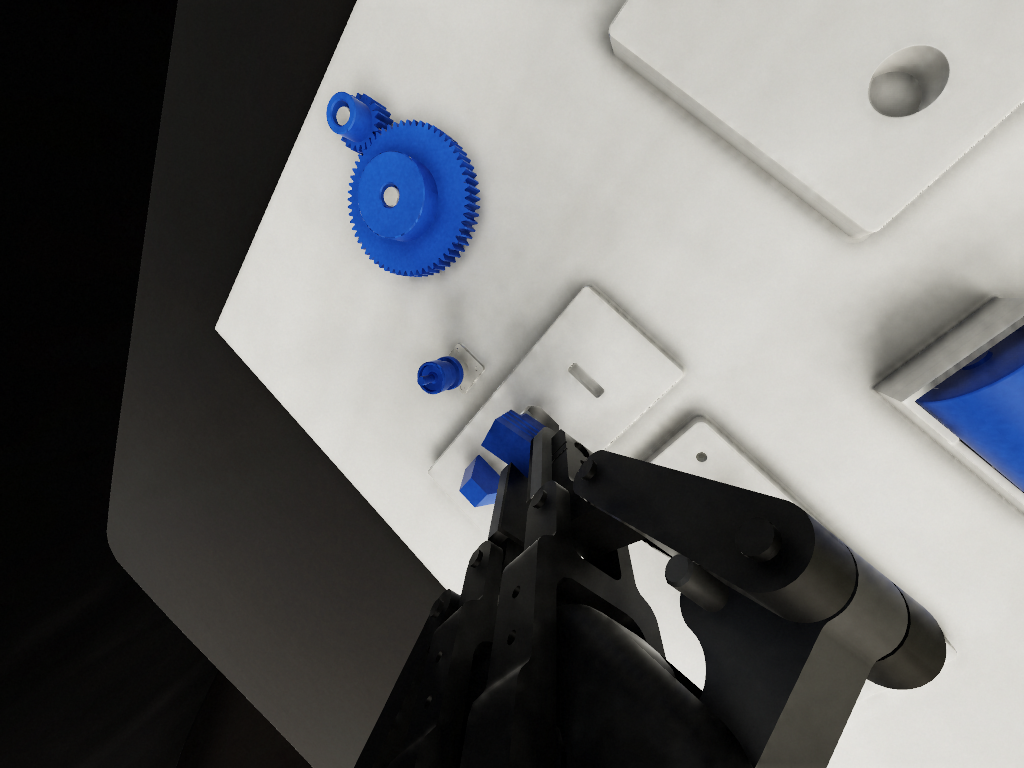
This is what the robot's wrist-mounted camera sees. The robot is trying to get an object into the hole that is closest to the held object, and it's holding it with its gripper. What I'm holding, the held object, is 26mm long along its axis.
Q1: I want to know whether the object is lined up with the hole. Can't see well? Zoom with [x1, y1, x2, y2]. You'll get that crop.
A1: [490, 370, 590, 470]
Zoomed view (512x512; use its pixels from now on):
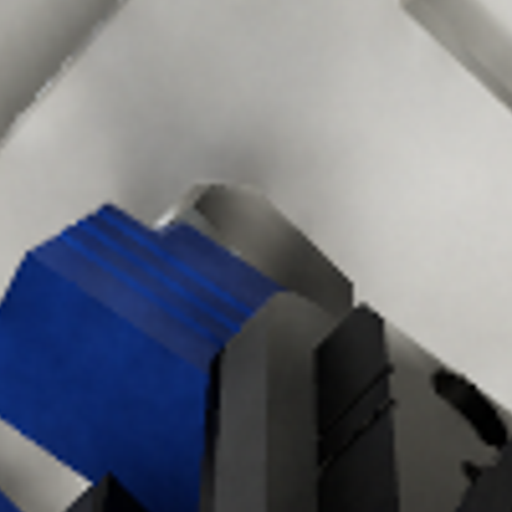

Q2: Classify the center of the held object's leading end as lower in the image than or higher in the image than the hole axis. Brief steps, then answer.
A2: Leading end at (224, 302), hole at (262, 275)
Gap along the axis ≈ 2.9 mm
Pushed straight in, it lands at (235, 293)
Its miss has a component of 20.8 px toward the bottom of the picture
Scale that way ≈ 11.59 px/mm
Offset = 20.8 / 11.59 = 1.8 mm
Answer: lower

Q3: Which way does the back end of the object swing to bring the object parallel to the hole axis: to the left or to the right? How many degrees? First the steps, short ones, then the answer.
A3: Leading end at (224, 302)
20 mm back along its center line: (137, 377)
If it were straight, that would be at (135, 379)
The difference has a component of 1.9 px to the right
At about 12.8 px/mm, that's 1.9 / 12.8 = 0.1 mm
Its back end leans asin(0.1 / 20) = 0° that way
Answer: 0°

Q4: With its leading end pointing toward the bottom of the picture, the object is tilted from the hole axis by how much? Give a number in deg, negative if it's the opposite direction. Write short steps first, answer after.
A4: Leading end at (224, 302)
20 mm back along its center line: (137, 377)
If it were straight, that would be at (135, 379)
The difference has a component of 2.2 px toward the top of the picture
At about 12.97 px/mm, that's 2.2 / 12.97 = 0.2 mm
Its back end leans asin(0.2 / 20) = 1° that way, so its leading end points toward the bottom of the picture
Answer: 1

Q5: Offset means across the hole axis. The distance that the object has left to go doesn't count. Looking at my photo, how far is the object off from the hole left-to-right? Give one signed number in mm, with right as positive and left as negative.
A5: -2.4 mm

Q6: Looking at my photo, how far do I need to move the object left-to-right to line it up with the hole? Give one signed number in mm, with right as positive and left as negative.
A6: +2.4 mm

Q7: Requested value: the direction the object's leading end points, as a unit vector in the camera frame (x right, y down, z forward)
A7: [0.37, -0.17, 0.91]

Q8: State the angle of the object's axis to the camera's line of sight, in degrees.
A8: 25°

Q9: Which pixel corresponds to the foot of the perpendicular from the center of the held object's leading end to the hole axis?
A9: (251, 285)
